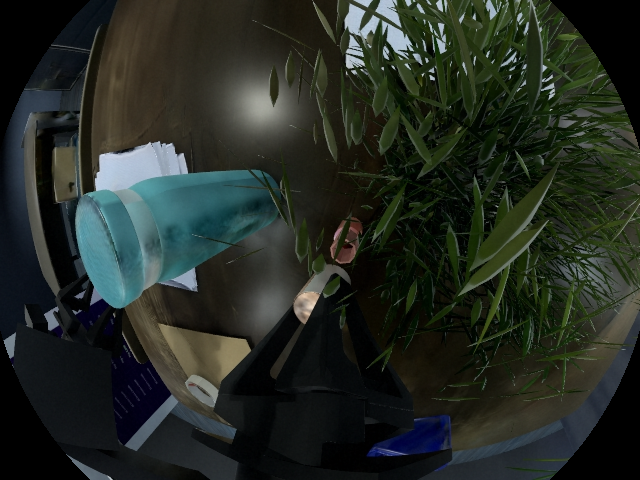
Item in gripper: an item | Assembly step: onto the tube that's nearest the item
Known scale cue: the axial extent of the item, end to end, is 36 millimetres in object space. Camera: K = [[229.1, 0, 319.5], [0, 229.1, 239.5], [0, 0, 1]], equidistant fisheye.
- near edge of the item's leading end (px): (337, 265)
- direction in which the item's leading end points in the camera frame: [0.32, -0.31, 0.89]

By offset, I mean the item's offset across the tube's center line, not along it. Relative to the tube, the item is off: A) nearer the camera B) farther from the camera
B
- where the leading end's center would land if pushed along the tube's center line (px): (338, 264)
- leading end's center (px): (332, 281)

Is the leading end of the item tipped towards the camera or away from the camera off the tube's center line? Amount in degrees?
4 deg towards
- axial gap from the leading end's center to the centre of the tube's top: 29.9 mm
